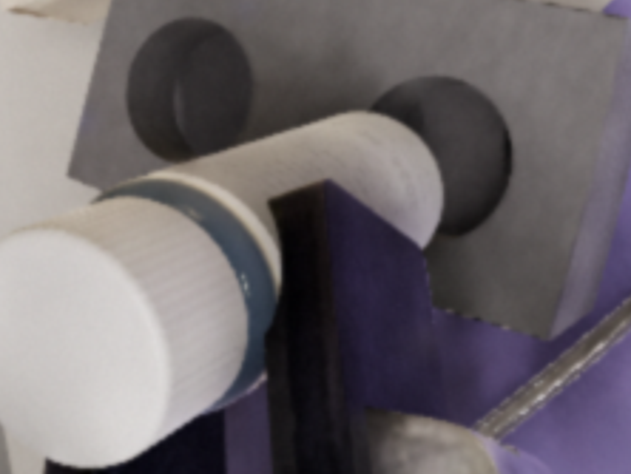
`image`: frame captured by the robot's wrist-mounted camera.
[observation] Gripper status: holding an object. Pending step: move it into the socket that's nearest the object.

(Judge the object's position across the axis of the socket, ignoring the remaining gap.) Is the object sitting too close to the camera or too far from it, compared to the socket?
Too far
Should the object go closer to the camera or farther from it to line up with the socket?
Closer
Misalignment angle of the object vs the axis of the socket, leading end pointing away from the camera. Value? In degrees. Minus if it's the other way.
+4
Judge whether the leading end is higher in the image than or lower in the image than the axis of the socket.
lower
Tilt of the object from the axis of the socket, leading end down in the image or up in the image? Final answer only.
up
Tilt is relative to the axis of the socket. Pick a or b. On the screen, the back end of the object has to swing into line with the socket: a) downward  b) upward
b
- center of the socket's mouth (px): (430, 158)
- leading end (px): (368, 189)
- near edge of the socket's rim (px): (512, 158)
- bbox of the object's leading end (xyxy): [295, 111, 445, 265]
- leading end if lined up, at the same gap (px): (410, 157)
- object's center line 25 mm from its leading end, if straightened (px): (293, 190)
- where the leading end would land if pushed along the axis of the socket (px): (390, 189)
